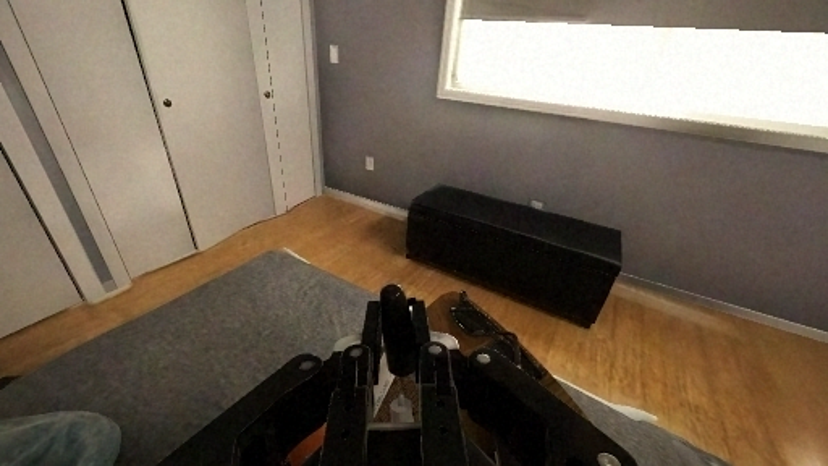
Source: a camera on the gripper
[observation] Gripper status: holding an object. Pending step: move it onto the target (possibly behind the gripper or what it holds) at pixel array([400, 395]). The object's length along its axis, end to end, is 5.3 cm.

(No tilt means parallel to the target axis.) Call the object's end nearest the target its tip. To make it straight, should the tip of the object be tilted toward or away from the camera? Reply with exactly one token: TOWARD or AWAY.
AWAY

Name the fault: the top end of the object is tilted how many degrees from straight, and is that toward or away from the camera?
5 degrees away from the camera

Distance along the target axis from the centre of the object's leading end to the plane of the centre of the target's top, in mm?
40.1 mm

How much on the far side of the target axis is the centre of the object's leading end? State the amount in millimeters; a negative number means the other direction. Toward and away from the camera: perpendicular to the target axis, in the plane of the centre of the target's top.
-7.8

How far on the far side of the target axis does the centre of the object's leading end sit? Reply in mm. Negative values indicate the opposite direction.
-7.8

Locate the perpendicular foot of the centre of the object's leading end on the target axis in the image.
[401, 352]

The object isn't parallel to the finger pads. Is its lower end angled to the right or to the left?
Right

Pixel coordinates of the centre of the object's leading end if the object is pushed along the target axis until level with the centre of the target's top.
[402, 407]

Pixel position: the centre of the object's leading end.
[403, 363]
